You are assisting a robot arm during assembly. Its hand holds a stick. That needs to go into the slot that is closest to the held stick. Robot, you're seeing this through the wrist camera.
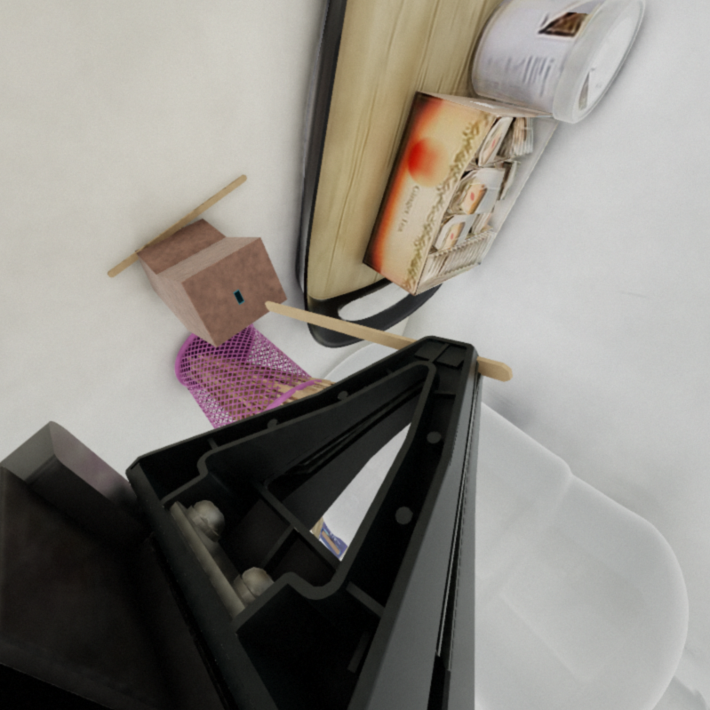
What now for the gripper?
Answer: It's lined up and straight, so guide it straight in.
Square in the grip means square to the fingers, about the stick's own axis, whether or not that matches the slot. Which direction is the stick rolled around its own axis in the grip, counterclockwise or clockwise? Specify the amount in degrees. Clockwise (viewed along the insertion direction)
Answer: Unclear from this view: somewhere between 33° clockwise and 3° clockwise. A closer look or another angle would help.
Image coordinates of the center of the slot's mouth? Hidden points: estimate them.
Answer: (238, 297)
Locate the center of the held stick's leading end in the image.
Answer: (267, 305)
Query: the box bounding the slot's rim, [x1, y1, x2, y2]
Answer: [234, 290, 243, 303]
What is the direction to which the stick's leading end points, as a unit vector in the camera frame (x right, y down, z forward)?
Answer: [-0.57, -0.14, 0.81]
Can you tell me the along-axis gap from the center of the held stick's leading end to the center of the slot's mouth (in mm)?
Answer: 29.9 mm
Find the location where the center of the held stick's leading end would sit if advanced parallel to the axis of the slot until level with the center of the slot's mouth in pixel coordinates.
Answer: (238, 296)
